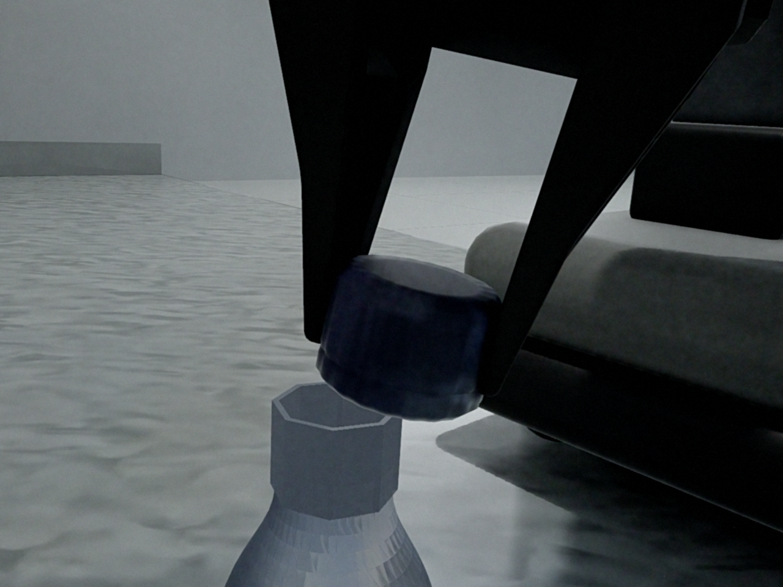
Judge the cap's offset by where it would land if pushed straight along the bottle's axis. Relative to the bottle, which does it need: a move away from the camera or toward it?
away
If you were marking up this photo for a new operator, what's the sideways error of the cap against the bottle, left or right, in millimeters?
Right, 12.6 mm
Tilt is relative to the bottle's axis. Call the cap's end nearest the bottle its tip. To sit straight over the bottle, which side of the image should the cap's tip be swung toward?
Right
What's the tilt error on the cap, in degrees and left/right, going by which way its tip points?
9° left
